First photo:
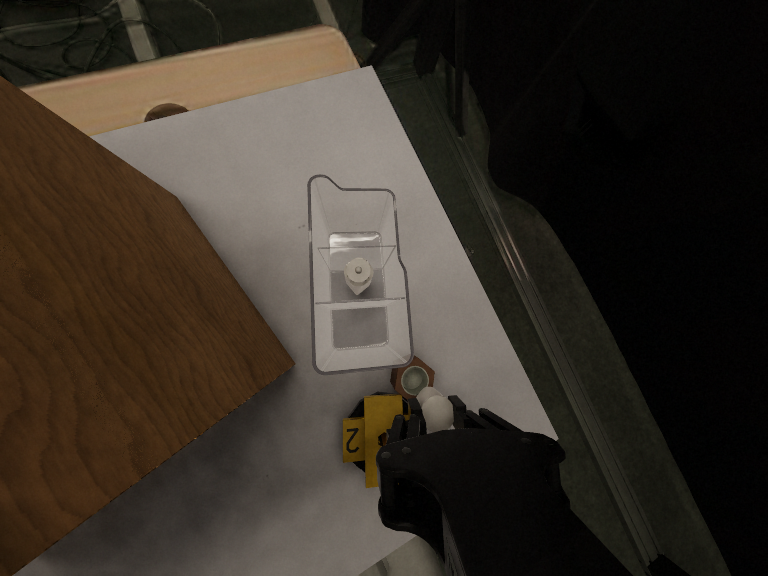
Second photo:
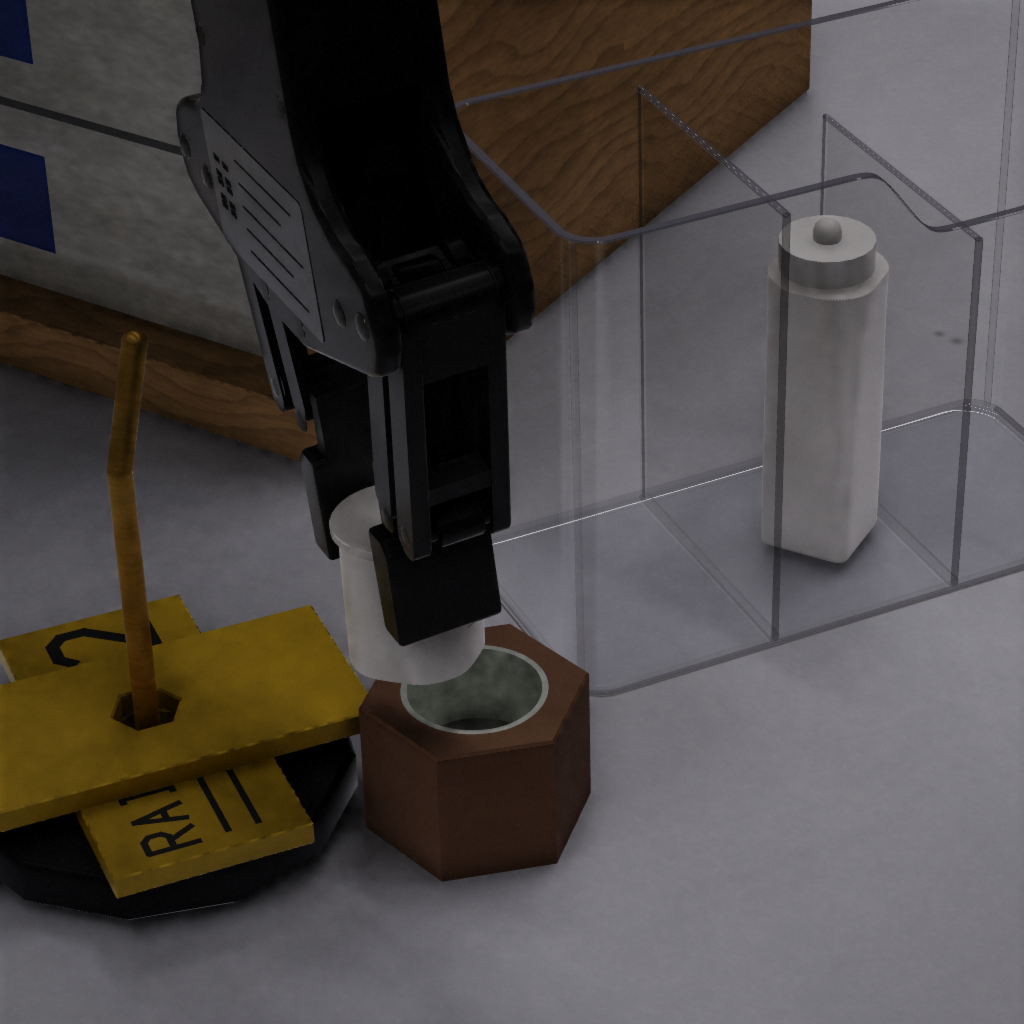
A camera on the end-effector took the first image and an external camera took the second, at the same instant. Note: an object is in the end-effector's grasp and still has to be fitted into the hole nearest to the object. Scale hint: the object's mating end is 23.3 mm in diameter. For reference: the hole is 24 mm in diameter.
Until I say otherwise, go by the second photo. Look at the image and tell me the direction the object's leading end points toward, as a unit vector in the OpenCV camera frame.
[0.06, 0.87, 0.49]
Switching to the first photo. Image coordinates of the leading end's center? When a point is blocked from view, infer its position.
(429, 401)
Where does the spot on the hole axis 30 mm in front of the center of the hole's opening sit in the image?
(424, 390)
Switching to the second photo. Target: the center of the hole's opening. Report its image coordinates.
(474, 688)
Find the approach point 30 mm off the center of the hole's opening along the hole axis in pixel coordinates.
(468, 548)
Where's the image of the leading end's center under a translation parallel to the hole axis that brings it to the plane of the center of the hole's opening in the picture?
(421, 729)
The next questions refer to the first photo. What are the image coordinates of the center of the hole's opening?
(415, 380)
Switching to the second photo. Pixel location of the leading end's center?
(417, 649)
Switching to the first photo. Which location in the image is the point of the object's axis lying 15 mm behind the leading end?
(433, 408)
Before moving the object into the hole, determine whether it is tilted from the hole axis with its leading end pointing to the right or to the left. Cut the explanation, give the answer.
Right
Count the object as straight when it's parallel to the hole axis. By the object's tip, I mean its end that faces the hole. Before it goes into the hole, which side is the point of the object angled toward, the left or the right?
It's angled toward the right.
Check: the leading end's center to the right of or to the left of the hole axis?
Right
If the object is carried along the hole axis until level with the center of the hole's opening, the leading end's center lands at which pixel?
(423, 394)
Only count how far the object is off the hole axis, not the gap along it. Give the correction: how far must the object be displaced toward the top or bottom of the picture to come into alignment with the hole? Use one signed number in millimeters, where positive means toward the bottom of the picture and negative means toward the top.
-13 mm
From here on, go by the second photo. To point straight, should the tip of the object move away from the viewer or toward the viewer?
away
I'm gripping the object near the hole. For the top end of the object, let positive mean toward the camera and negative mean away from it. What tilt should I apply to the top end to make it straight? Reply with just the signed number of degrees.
4.7
